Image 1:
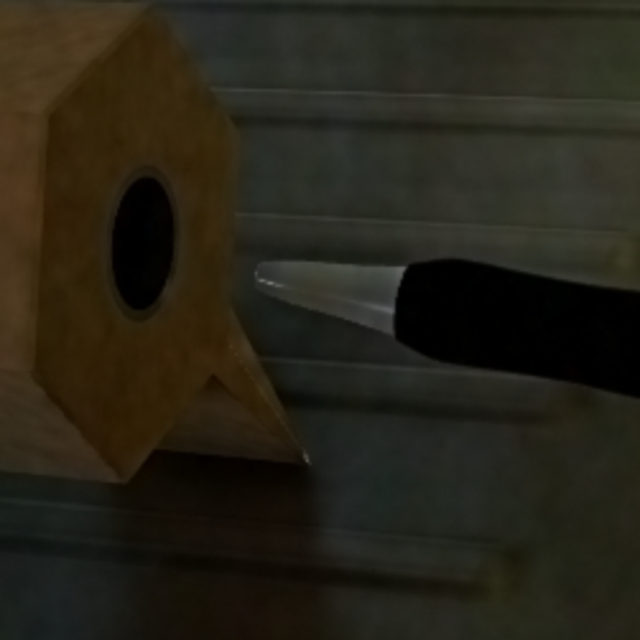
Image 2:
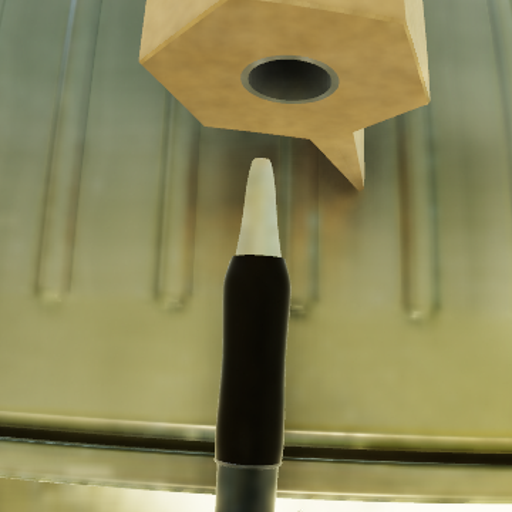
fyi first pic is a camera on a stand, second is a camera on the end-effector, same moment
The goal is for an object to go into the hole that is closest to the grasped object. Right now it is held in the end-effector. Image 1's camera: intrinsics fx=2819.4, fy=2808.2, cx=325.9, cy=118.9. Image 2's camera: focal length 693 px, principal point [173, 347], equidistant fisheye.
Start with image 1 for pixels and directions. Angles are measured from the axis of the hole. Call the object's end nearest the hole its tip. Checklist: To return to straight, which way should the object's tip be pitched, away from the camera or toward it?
The tip should be pitched 7° away from the camera.

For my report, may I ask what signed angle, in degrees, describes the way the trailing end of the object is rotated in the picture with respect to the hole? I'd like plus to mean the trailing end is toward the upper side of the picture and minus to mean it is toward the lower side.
-6°

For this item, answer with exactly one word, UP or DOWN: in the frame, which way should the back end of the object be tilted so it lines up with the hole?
UP

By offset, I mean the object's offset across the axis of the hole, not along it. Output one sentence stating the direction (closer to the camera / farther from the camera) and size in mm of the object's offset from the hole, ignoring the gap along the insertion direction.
The object is 3.3 mm closer to the camera.

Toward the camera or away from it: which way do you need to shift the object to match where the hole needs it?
Away

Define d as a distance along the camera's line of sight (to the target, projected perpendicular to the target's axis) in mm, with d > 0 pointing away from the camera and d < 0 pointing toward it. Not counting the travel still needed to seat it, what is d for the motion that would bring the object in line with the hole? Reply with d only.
3.3

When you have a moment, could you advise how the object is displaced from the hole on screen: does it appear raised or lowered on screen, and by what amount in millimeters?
Lowered, 2.5 mm

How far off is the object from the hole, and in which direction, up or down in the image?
2.5 mm down

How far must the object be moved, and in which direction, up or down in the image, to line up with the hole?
2.5 mm up
